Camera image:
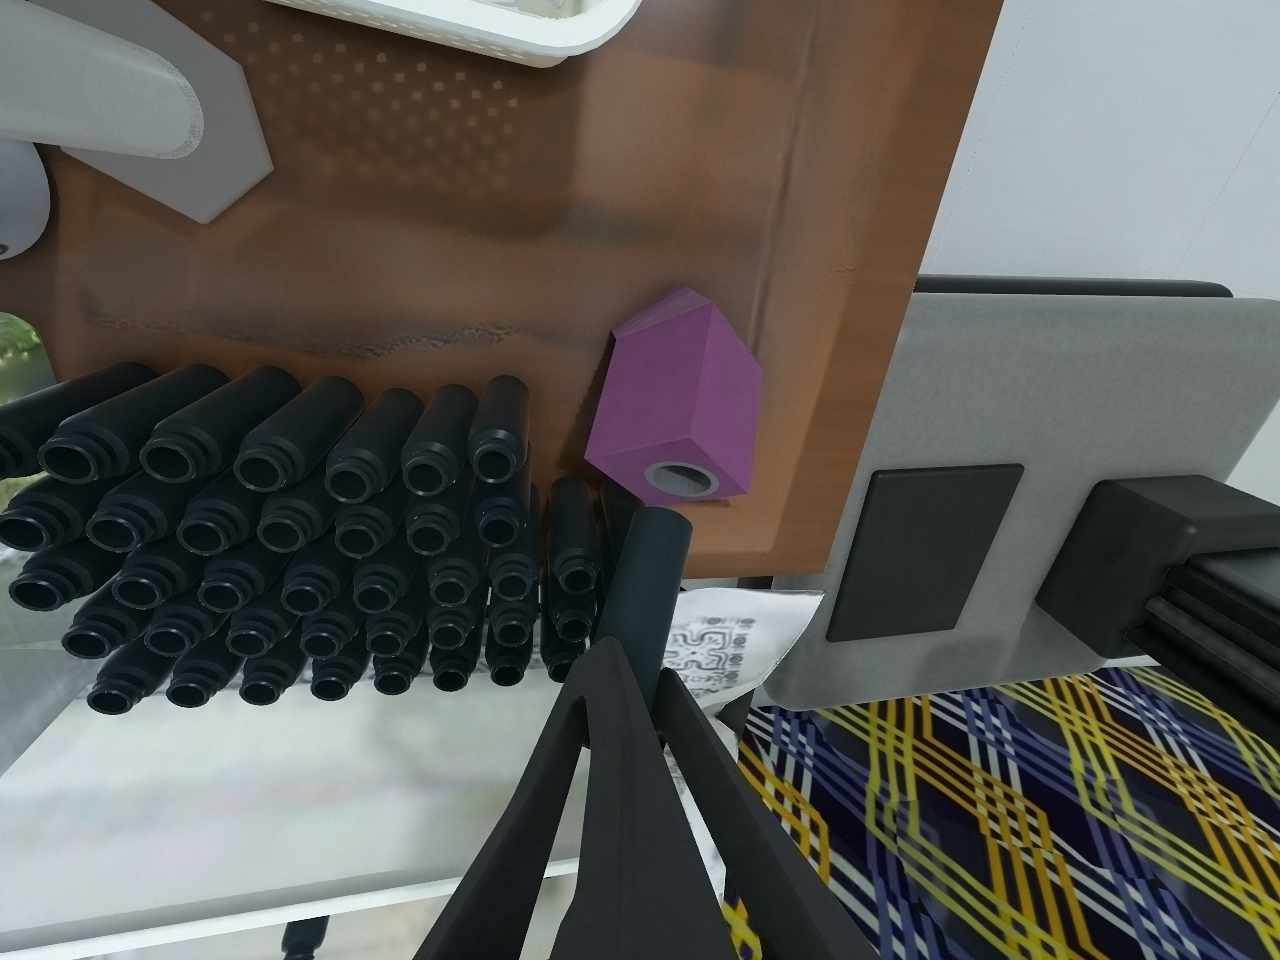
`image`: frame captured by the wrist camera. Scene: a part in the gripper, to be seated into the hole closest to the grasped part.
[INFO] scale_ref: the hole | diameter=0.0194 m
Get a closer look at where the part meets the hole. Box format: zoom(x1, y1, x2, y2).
zoom(480, 390, 810, 720)
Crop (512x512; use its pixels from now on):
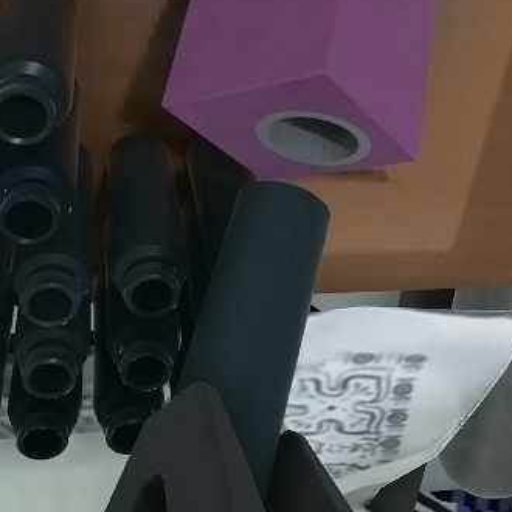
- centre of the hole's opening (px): [312, 139]
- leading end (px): [284, 204]
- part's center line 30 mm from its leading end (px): [244, 349]
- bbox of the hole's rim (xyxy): [266, 116, 358, 160]
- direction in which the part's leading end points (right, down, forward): [0.26, -0.80, 0.54]
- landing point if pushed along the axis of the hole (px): [298, 129]
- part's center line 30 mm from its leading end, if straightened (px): [256, 358]
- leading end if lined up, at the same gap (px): [299, 213]
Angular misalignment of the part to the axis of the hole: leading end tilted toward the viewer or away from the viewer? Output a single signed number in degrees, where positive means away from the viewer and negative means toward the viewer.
8
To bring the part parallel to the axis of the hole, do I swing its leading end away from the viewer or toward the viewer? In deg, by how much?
toward, 8°
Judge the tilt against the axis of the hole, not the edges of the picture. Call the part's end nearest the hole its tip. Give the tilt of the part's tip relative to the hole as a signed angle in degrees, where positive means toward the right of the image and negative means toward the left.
+4°
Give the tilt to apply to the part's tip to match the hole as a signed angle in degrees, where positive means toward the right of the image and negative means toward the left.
-4°
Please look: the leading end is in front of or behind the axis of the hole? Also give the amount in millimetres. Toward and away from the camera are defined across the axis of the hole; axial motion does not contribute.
in front, 3.4 mm
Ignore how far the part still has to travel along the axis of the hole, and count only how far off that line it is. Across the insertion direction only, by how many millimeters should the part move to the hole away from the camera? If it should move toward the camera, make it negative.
+3.4 mm
